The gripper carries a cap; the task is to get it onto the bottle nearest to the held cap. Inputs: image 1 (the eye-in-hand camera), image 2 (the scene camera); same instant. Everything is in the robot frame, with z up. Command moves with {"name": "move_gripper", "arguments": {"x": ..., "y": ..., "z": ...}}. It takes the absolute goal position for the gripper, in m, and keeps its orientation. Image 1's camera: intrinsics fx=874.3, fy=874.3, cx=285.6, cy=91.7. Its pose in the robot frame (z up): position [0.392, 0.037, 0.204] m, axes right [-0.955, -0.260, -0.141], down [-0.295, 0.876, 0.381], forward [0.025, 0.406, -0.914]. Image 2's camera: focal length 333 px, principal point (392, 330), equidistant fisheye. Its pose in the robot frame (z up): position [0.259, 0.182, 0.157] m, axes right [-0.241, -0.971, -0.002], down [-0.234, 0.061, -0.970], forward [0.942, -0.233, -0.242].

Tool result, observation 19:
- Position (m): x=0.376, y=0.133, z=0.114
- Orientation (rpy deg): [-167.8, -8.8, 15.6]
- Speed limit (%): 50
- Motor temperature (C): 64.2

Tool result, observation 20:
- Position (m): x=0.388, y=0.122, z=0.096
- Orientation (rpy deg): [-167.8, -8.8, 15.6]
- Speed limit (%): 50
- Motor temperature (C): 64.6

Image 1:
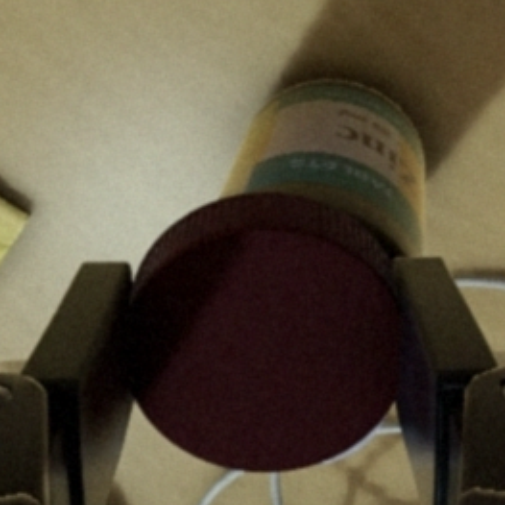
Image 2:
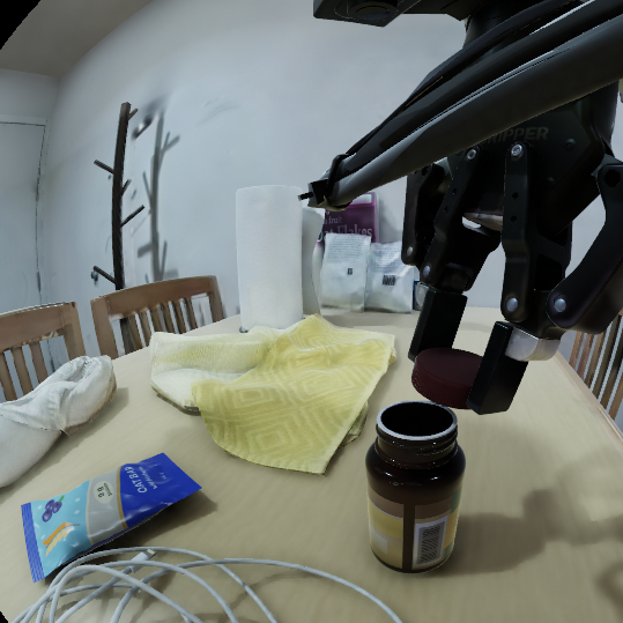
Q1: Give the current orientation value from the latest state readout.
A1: [-167.8, -8.8, 15.6]
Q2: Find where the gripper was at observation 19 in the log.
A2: x=0.376, y=0.133, z=0.114
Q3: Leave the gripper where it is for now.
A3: {"name": "move_gripper", "arguments": {"x": 0.388, "y": 0.122, "z": 0.096}}
